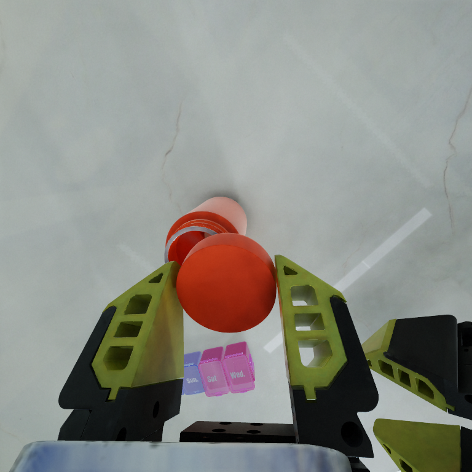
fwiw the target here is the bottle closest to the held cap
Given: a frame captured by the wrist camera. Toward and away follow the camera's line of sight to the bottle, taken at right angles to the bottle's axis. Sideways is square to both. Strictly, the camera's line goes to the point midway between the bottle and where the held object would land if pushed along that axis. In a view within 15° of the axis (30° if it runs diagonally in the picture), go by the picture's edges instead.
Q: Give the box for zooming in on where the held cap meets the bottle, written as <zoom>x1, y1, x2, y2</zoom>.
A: <zoom>90, 190, 320, 420</zoom>
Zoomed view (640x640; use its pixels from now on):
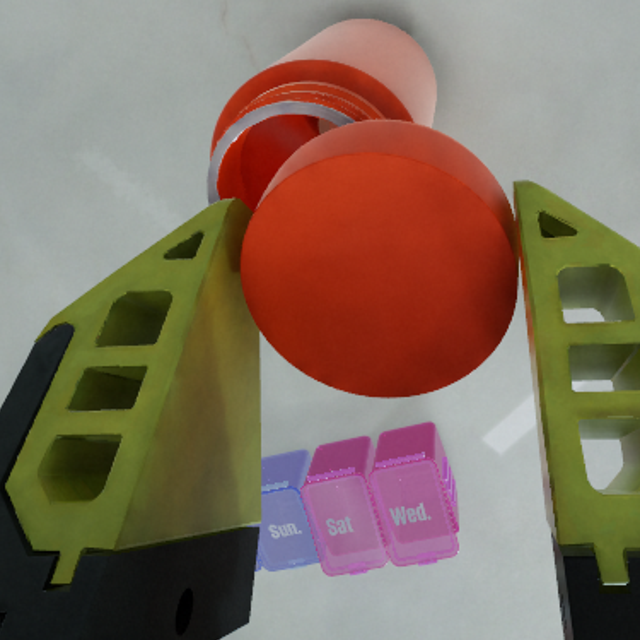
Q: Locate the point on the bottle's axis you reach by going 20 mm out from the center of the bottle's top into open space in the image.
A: (275, 234)
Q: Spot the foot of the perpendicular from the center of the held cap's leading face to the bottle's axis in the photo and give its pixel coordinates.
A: (290, 210)
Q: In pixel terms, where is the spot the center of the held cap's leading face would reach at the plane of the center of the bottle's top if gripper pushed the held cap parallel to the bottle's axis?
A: (392, 219)
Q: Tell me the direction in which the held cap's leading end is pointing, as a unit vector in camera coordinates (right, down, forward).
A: [0.10, -0.33, 0.94]
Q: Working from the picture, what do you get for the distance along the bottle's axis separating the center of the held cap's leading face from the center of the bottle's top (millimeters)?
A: 8.3
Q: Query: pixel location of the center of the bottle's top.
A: (299, 195)
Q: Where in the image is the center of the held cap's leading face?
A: (388, 235)
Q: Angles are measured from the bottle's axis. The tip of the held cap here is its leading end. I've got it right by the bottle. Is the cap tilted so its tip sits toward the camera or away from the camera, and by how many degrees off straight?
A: Tip toward the camera, 4°
